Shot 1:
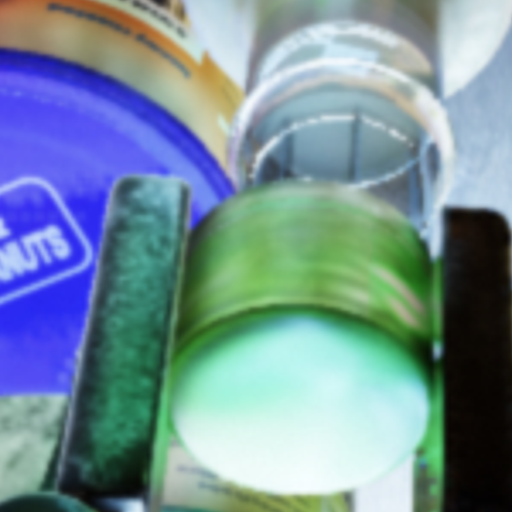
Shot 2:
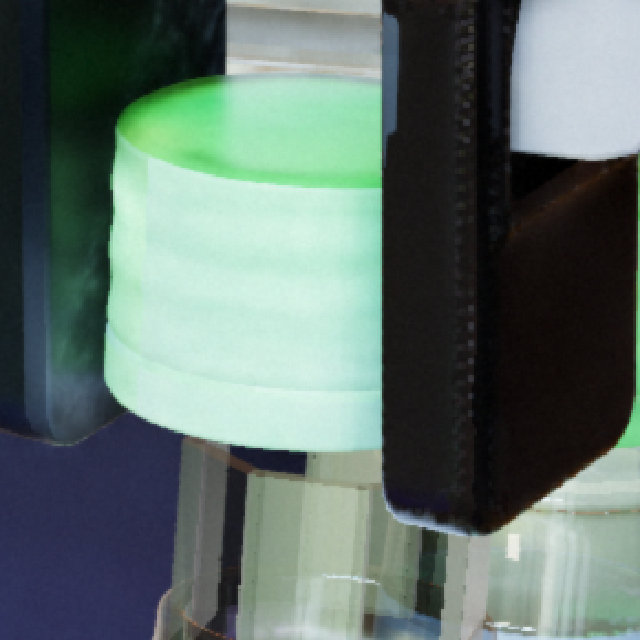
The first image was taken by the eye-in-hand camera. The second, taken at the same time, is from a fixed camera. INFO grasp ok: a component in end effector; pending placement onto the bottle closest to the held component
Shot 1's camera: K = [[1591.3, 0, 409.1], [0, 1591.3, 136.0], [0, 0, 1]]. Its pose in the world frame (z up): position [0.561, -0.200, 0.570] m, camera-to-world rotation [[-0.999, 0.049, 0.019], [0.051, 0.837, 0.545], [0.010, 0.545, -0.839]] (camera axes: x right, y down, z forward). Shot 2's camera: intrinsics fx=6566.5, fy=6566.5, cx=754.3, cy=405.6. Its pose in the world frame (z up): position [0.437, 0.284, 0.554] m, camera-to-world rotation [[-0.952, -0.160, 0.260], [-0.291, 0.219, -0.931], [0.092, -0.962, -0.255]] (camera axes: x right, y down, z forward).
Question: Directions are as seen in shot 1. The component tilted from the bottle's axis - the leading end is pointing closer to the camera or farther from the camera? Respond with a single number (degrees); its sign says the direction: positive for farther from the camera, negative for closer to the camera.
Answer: -4

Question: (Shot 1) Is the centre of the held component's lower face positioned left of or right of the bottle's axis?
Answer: Left

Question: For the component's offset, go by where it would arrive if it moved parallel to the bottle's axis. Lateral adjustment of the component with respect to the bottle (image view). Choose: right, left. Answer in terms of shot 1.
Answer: Right
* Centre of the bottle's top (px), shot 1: (337, 258)
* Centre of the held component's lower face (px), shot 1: (306, 277)
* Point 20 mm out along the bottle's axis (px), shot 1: (331, 391)
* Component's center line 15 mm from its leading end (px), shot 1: (299, 385)
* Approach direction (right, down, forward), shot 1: [-0.01, -0.54, 0.84]
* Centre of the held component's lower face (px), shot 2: (304, 387)
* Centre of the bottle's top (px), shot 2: (341, 445)
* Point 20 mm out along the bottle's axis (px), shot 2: (365, 143)
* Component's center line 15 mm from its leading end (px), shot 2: (314, 164)
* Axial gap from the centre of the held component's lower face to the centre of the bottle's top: 3.3 mm
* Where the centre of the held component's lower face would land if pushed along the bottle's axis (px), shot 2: (300, 436)
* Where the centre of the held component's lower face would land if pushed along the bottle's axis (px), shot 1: (308, 256)
